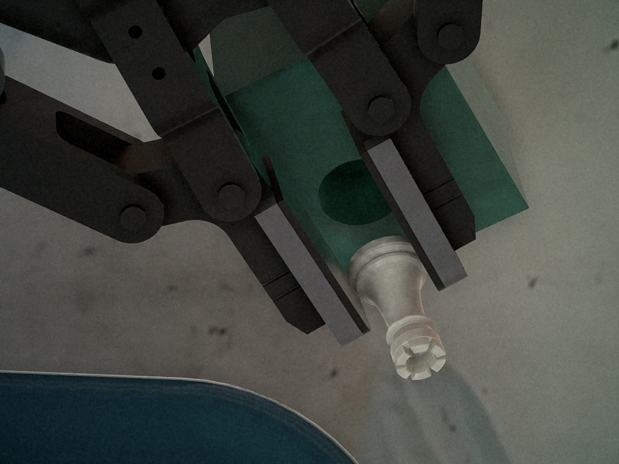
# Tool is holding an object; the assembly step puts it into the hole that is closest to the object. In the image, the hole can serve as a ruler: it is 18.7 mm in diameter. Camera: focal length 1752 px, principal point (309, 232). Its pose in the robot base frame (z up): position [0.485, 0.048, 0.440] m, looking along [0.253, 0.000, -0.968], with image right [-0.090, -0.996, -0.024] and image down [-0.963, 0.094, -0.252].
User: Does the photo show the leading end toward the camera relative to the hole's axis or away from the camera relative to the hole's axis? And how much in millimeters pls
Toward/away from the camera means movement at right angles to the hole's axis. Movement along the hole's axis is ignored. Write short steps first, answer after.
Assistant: Leading end at (385, 263), hole at (360, 192)
Gap along the axis ≈ 22.2 mm
Pushed straight in, it lands at (371, 196)
Its miss has a component of 6.5 px away from the camera
Scale that way ≈ 3.47 px/mm
Offset = 6.5 / 3.47 = 1.9 mm
Final answer: away, 1.9 mm
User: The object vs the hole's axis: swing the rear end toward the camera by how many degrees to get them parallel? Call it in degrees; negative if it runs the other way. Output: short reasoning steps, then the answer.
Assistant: If it were straight, the object would be seen about 42° from end-on
It's seen about 47° from end-on
Its rear end leans 47 - 42 = 5° away from the camera, so its leading end points toward the camera
Final answer: 5
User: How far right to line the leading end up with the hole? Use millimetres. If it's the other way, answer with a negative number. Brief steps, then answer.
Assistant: Leading end at (385, 263), hole at (360, 192)
Gap along the axis ≈ 22.2 mm
Pushed straight in, it lands at (371, 196)
Its miss has a component of 10.4 px right
Scale that way ≈ 4.54 px/mm
Offset = 10.4 / 4.54 = 2.3 mm
Final answer: -2.3
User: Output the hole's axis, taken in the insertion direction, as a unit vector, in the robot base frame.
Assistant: [0.82, 0.04, -0.56]
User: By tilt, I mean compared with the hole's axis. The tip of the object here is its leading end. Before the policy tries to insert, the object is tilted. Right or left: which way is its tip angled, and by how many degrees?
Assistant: Left, 6 degrees
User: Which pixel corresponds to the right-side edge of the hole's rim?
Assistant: (402, 184)
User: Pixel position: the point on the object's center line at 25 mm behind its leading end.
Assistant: (416, 349)
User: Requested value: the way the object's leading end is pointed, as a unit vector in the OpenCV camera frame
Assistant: [-0.22, -0.68, 0.70]
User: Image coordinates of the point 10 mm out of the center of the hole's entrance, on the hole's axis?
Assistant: (366, 221)
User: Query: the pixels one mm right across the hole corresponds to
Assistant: 4.5
